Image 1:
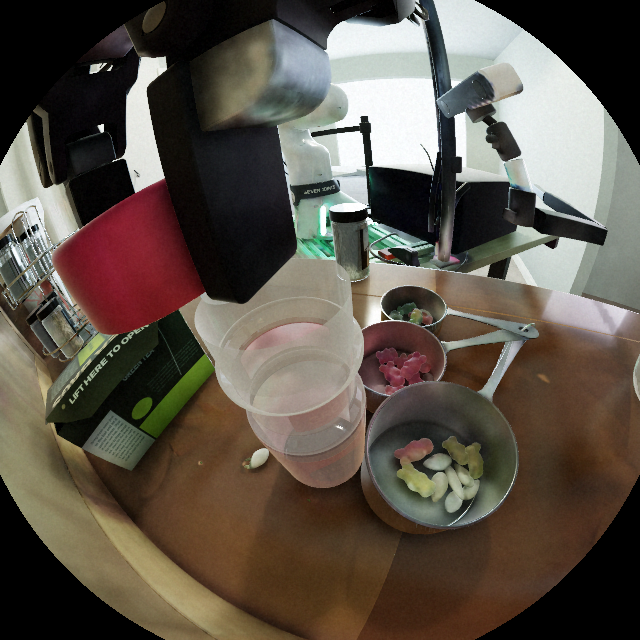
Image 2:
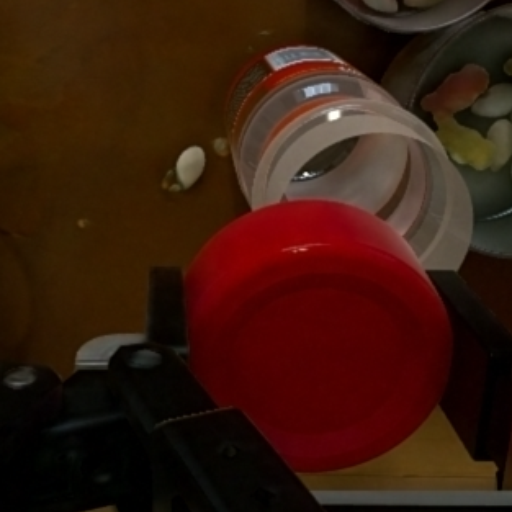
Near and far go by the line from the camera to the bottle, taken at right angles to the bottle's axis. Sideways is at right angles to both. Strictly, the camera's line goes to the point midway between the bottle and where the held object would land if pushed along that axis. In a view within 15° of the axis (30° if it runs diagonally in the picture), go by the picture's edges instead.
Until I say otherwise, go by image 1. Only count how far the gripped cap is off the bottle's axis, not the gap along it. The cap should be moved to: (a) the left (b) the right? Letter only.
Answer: b
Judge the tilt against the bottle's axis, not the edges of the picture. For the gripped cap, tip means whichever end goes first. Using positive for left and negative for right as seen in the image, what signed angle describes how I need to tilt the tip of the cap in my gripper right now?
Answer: 3°
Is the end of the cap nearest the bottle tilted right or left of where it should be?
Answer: right
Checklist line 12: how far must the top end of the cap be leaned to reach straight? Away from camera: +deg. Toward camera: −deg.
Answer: 3°
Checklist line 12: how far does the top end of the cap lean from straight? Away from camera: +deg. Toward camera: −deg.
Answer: -3°
